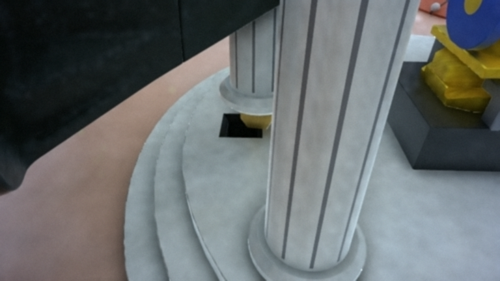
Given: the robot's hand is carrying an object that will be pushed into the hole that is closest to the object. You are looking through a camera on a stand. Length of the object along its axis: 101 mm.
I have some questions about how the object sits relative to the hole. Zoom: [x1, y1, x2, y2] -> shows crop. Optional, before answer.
[180, 30, 310, 160]
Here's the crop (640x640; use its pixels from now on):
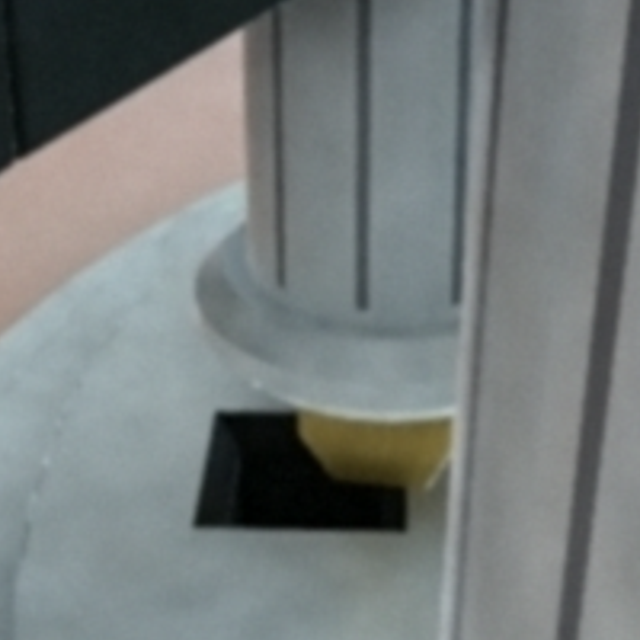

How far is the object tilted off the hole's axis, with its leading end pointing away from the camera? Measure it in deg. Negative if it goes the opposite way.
0

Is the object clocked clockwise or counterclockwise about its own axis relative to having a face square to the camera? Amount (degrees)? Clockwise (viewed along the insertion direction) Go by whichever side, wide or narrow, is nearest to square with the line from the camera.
clockwise, 9°

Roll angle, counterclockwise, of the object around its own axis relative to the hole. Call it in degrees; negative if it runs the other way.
-9

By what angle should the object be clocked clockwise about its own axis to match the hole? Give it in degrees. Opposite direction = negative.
-9

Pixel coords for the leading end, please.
(387, 459)

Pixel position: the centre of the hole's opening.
(305, 467)

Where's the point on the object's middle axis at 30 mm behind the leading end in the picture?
(393, 67)

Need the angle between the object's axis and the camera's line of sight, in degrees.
55°

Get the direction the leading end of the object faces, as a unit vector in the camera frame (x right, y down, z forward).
[0.01, 0.79, 0.61]

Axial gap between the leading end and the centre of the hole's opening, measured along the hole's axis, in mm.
0.5 mm

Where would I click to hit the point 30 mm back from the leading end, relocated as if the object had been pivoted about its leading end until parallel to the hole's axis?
(392, 68)

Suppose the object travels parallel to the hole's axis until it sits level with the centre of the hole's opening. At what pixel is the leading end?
(387, 465)
